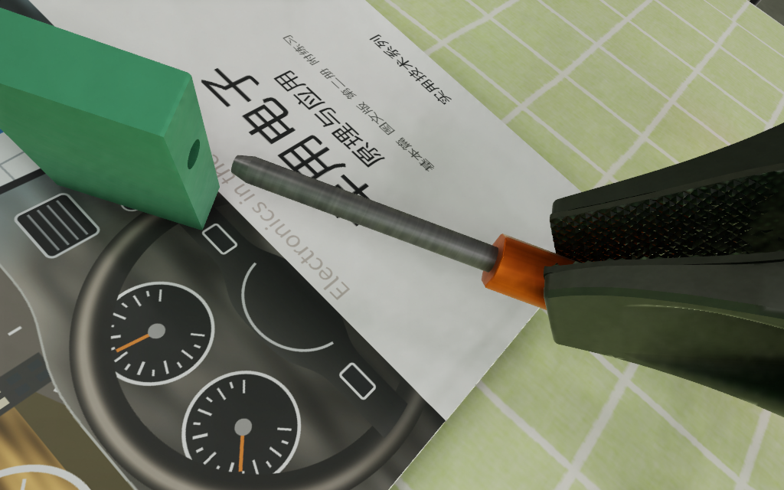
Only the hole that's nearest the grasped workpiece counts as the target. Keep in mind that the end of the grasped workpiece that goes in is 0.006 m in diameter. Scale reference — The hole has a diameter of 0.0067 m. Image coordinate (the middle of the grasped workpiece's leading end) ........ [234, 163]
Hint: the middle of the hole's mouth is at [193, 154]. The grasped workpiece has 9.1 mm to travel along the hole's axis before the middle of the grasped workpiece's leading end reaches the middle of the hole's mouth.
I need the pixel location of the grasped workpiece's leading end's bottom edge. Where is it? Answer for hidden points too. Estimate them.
[231, 174]
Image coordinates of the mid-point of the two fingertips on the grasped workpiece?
[560, 274]
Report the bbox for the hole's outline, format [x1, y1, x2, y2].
[187, 139, 199, 169]
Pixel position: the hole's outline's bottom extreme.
[189, 169]
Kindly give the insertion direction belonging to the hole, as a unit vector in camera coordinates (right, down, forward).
[-0.95, -0.30, -0.12]
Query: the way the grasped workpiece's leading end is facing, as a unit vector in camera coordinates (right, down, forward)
[-0.94, -0.35, -0.07]
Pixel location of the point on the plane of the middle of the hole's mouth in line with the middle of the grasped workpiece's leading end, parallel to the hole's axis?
[193, 150]
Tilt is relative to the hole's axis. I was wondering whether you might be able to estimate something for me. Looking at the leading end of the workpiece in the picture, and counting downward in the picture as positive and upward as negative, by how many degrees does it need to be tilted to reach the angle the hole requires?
+2°
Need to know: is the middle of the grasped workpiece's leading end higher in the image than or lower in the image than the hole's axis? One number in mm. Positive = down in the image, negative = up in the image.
-1
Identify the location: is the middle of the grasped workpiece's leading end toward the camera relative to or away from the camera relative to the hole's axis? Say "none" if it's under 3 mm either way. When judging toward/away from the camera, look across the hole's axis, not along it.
none
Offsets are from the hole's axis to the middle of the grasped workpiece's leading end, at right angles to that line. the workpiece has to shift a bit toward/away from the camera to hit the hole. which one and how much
away, 2 mm
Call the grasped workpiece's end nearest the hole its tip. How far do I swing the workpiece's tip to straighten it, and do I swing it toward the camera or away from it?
3°, toward the camera
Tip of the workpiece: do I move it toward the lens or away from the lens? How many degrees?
Toward the lens, 3°
